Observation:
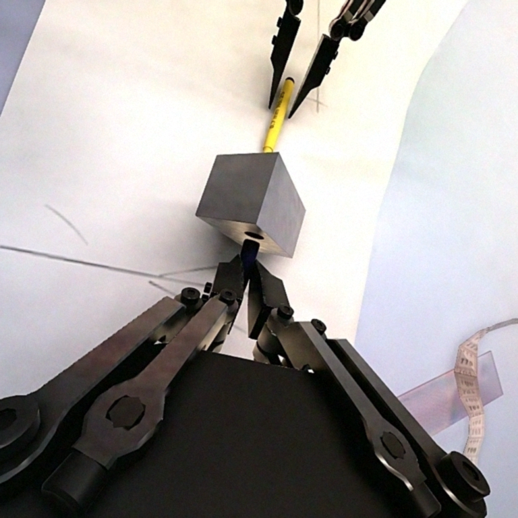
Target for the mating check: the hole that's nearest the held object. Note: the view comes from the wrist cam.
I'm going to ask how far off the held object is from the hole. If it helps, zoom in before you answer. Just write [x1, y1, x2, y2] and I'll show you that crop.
[190, 190, 290, 290]
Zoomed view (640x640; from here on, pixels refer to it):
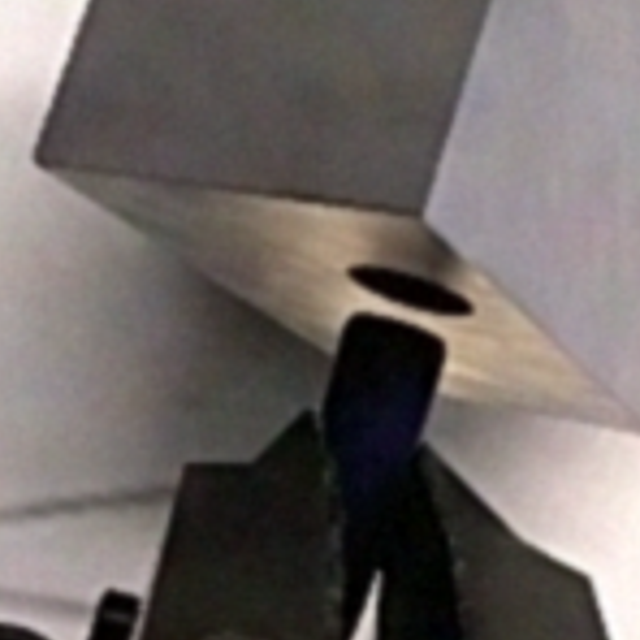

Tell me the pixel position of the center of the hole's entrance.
(410, 291)

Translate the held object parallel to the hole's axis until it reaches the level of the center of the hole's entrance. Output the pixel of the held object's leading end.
(405, 308)

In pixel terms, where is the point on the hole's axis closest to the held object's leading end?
(403, 314)

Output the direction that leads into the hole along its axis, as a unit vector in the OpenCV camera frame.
[0.29, -0.95, 0.14]

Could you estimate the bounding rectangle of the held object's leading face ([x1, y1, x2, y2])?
[347, 310, 449, 348]

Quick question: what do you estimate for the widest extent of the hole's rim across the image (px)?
134

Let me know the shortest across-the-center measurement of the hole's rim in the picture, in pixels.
32

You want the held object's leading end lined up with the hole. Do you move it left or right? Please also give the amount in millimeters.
0.0 mm

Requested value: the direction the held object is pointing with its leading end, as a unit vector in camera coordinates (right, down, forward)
[0.28, -0.95, 0.13]

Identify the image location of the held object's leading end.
(398, 329)

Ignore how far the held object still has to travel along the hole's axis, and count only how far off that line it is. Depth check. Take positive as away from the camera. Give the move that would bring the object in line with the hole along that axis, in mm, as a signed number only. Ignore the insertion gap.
-7.6

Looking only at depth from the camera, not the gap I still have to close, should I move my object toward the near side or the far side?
Toward the near side.
